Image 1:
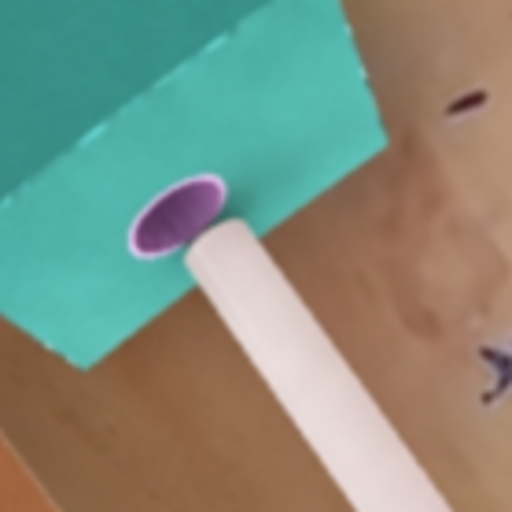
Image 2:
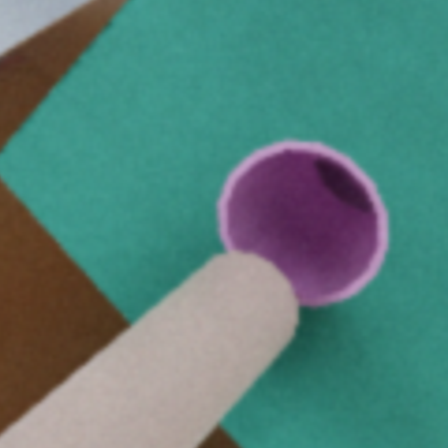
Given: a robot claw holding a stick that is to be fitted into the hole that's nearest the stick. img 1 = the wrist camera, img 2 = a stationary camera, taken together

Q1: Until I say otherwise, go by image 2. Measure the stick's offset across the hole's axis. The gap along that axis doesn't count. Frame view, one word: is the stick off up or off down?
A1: down

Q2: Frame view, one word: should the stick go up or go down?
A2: up

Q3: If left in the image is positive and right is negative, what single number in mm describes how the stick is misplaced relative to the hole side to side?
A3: +4.2 mm

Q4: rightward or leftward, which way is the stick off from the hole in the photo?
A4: leftward
